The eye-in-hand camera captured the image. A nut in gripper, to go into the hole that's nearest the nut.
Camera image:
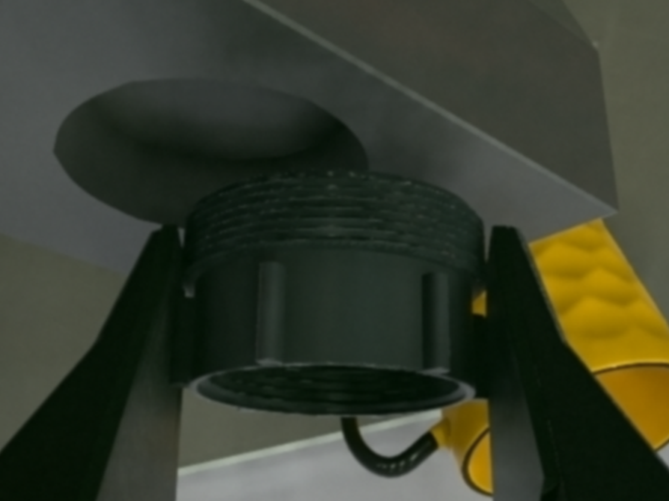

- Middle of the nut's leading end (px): [333, 225]
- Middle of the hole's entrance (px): [213, 166]
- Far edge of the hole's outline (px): [217, 233]
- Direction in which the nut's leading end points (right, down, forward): [0.02, -0.93, 0.36]
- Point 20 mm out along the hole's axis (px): [205, 259]
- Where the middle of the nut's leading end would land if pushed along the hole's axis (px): [334, 169]
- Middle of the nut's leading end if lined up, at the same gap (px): [208, 222]

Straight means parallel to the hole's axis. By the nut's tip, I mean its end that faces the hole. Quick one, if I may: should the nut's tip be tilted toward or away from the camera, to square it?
Away

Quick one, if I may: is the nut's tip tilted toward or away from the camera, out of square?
Toward

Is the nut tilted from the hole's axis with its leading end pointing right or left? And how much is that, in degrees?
1 degree left

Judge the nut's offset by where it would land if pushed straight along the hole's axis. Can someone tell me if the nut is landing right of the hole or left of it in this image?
It's landing right of it.
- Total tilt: 6 degrees
